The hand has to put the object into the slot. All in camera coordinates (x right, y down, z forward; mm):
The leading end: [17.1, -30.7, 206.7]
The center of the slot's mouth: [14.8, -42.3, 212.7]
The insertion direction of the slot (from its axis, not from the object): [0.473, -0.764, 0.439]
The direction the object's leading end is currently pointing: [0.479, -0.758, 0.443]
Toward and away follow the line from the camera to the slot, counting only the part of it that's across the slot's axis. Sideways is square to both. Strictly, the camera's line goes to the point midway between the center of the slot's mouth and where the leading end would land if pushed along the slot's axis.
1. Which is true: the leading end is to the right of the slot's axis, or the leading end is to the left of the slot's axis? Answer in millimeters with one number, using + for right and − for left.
8

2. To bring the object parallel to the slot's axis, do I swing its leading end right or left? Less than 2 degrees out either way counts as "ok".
ok

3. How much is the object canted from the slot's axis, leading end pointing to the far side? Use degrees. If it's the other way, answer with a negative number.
0
